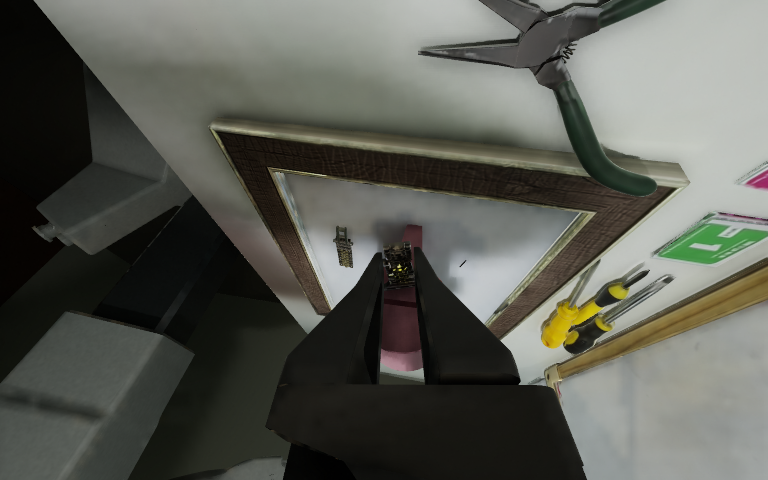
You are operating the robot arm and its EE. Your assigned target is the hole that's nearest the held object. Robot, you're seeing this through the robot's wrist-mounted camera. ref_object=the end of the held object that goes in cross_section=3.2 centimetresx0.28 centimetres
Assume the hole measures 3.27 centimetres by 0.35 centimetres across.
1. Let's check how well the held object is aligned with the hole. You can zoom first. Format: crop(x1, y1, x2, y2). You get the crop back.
crop(330, 210, 450, 330)
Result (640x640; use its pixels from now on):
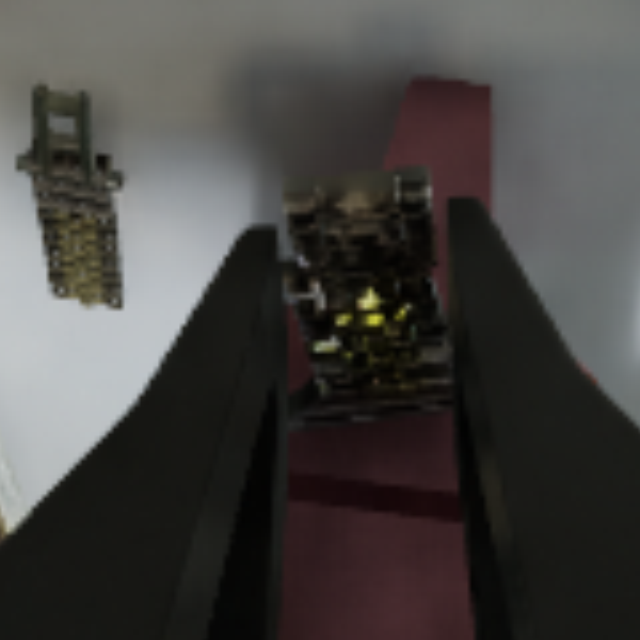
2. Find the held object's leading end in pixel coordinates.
[402, 409]
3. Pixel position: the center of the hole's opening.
[387, 498]
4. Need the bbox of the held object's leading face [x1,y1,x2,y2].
[263, 379, 549, 438]
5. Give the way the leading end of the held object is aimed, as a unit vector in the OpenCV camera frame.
[0.24, 0.66, 0.71]
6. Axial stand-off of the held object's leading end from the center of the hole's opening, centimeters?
1.15 cm
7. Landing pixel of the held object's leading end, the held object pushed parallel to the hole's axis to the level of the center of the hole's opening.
[405, 455]
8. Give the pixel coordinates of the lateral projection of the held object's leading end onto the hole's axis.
[383, 454]
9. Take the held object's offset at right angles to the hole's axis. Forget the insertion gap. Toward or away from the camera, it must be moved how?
Toward the camera
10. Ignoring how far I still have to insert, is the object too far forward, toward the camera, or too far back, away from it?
It's too far back.
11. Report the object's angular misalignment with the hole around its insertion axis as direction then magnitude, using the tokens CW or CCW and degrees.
CCW 11
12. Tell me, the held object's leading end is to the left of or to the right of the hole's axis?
right
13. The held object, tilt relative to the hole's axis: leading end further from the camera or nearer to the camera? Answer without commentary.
nearer
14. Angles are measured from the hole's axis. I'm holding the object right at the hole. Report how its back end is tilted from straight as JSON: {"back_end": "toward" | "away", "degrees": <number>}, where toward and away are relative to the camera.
{"back_end": "away", "degrees": 6}
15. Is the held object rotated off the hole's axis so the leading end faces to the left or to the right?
right
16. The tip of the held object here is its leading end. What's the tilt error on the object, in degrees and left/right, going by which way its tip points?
9° right
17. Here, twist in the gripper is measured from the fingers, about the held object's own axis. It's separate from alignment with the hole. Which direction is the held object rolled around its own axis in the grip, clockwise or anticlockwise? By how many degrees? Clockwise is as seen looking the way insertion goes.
1 degree anticlockwise
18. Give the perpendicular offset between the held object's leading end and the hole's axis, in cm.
0.58
